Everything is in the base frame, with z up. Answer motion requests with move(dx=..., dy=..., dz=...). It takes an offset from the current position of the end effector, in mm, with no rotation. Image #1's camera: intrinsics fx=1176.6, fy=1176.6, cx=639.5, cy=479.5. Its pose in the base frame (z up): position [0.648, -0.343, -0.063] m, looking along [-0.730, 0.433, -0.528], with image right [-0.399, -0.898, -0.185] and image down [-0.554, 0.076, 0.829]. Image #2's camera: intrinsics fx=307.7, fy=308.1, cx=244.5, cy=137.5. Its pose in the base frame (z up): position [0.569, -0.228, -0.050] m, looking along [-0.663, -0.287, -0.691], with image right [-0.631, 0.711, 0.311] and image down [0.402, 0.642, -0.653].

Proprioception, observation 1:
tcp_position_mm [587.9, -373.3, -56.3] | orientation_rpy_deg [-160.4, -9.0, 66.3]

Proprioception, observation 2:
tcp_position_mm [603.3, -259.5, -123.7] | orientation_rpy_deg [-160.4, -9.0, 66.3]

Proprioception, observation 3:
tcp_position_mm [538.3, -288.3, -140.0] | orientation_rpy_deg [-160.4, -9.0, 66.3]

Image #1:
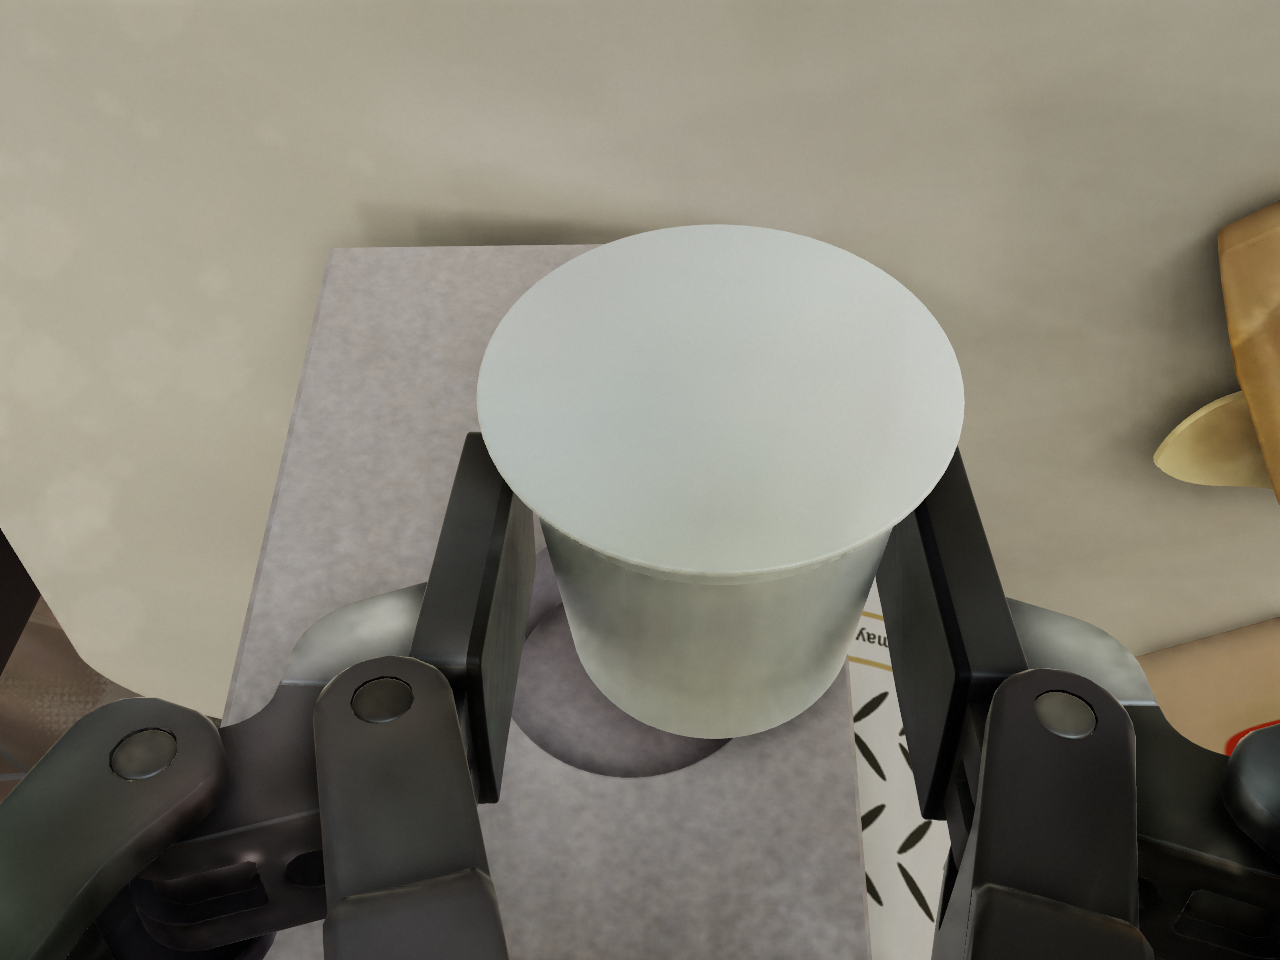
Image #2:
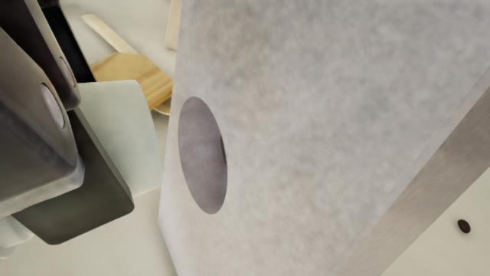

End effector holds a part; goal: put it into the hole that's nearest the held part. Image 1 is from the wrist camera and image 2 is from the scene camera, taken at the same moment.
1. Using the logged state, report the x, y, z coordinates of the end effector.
[538.3, -288.3, -140.0]
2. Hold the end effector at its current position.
move(dx=0.0, dy=0.0, dz=0.0)
